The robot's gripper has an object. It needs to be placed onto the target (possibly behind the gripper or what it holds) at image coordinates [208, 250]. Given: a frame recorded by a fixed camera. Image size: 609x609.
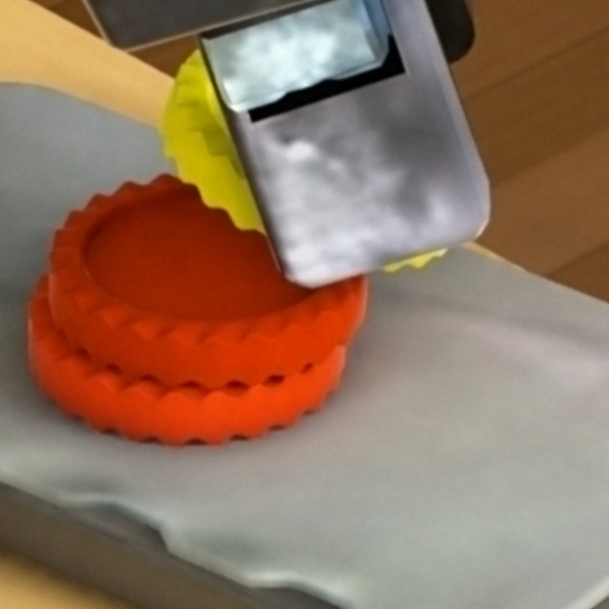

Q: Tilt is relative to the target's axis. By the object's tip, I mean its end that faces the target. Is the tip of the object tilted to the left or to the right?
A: The tip is tilted to the left.
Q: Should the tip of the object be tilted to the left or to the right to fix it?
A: The tip should be tilted to the right.
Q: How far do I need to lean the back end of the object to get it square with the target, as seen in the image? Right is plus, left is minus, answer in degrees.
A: -19.4°
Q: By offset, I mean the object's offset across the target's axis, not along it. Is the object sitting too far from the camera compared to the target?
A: Yes
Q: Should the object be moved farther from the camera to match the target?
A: No
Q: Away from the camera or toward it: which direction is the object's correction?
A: Toward the camera.
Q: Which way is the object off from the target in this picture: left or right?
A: right
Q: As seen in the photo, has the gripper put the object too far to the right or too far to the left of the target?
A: It has put it too far to the right.
